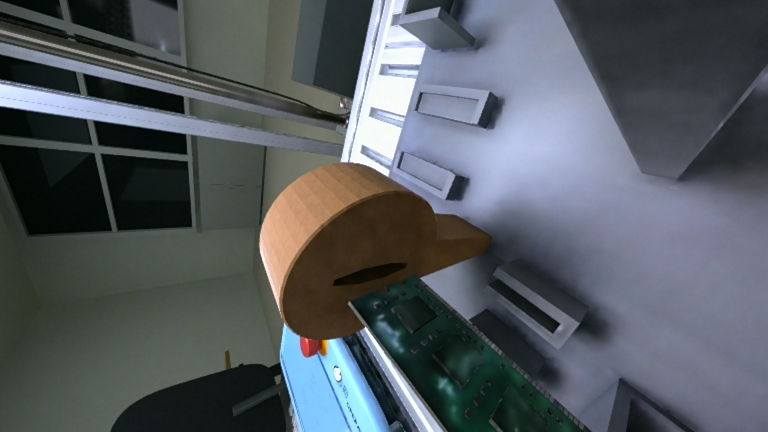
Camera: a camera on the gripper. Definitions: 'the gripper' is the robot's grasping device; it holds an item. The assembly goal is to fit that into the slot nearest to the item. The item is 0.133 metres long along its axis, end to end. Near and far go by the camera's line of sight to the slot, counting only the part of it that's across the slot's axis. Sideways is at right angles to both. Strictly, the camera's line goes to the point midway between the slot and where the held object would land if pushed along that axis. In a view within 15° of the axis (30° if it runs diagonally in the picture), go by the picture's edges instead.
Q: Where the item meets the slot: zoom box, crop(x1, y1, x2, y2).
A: crop(220, 112, 540, 432)
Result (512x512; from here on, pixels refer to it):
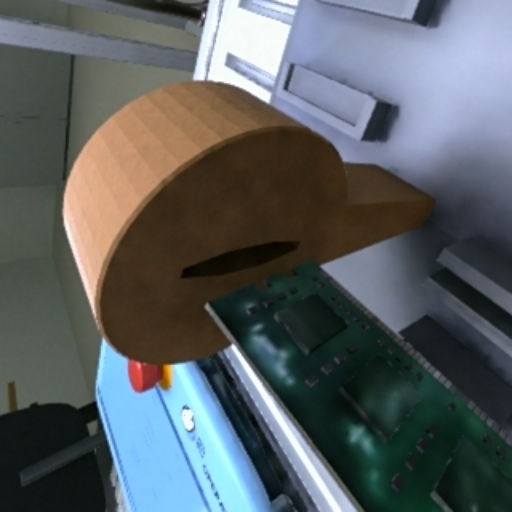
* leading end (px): (266, 279)
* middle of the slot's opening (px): (247, 258)
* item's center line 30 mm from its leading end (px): (394, 414)
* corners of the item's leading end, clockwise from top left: (206, 302), (311, 259), (310, 262), (205, 307)
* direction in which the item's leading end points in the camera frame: [-0.63, -0.48, 0.61]
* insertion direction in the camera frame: [-0.57, -0.47, 0.68]
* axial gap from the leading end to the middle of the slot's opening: 9.1 mm
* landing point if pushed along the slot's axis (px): (242, 251)

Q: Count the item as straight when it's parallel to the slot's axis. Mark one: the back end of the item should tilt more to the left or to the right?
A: left

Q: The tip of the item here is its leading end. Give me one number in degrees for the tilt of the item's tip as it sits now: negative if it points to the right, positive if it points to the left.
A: +3°

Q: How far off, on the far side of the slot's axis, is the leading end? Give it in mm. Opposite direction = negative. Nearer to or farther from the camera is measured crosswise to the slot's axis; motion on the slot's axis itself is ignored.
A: -3.3

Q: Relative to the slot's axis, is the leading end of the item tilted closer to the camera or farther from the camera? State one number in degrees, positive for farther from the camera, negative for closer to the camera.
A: -4

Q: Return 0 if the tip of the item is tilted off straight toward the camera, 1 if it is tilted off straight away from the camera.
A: 0
